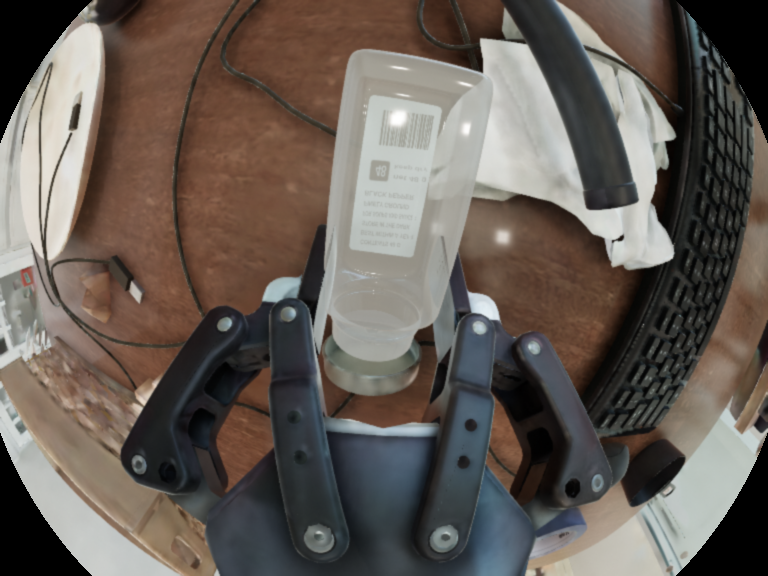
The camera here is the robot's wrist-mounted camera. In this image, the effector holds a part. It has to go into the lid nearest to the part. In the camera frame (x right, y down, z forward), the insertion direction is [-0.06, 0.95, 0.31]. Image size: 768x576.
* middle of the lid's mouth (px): (372, 347)
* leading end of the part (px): (372, 333)
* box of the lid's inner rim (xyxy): [325, 327, 418, 374]
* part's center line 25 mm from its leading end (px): (380, 285)
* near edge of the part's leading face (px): (370, 361)
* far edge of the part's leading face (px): (374, 310)
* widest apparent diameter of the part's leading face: 80 px
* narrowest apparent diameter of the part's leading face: 50 px
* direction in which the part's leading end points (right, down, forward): [-0.15, 0.86, 0.49]
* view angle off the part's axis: 51°
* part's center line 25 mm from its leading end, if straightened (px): (375, 280)
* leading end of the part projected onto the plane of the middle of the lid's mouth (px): (372, 344)

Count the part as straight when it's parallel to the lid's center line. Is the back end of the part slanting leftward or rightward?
It slants rightward.

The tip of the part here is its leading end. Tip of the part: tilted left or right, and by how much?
Left by 5°

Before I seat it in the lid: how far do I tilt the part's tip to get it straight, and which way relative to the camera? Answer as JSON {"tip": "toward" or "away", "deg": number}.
{"tip": "toward", "deg": 11}

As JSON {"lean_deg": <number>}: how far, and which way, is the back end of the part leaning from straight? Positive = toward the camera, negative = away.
{"lean_deg": 11}

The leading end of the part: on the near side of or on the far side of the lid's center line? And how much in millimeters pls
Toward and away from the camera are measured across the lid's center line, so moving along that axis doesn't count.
far side, 2.6 mm

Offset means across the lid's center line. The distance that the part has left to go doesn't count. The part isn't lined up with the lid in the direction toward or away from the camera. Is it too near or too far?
Too far
